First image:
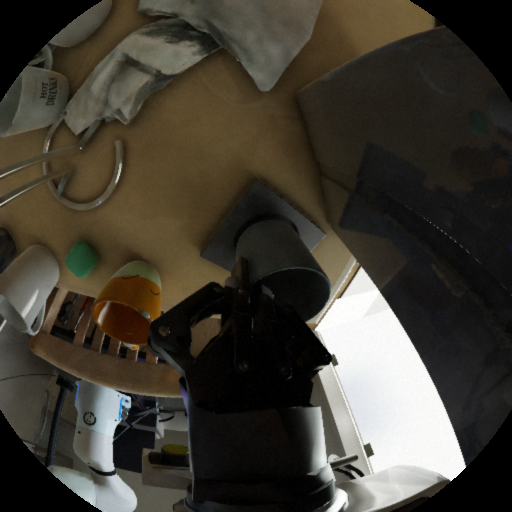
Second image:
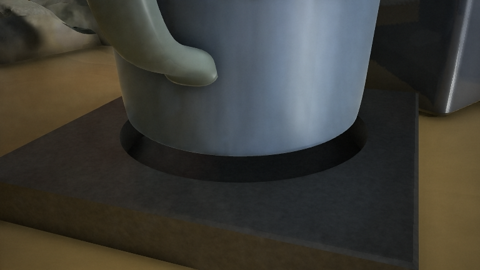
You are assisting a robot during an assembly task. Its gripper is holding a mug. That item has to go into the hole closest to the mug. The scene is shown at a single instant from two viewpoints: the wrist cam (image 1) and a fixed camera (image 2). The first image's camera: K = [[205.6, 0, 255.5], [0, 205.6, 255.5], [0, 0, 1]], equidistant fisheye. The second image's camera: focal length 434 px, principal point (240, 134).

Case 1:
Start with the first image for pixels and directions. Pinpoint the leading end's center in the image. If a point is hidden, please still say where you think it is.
(268, 248)

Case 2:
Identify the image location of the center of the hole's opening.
(267, 244)

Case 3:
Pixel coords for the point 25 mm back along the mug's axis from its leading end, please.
(272, 260)

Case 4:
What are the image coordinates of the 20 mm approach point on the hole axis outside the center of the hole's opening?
(270, 253)

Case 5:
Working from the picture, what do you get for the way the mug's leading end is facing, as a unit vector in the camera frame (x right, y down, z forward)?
[-0.14, -0.59, 0.79]

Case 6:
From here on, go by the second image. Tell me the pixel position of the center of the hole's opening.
(243, 123)

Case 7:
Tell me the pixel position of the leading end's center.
(242, 103)

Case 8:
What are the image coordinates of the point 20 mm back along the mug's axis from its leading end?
(241, 46)

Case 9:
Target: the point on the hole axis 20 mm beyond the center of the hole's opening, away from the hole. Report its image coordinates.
(242, 68)

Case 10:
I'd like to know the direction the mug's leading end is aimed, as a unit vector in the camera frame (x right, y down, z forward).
[0.01, 0.90, 0.44]

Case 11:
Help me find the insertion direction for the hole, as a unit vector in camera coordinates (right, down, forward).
[0.02, 0.92, 0.39]

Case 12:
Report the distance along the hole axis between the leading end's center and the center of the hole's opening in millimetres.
7.7 mm

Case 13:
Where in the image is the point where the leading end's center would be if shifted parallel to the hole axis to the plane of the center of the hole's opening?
(242, 124)

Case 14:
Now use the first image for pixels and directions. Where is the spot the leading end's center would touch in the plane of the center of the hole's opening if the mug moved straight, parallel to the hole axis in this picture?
(267, 245)

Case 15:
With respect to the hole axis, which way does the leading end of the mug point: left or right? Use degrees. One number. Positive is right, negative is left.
1

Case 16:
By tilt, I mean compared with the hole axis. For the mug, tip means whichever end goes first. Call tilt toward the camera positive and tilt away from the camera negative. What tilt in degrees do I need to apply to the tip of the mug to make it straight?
-3°

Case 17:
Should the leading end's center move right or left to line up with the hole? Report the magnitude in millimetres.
0.5 mm right

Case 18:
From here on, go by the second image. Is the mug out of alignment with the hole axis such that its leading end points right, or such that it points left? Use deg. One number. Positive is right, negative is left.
0
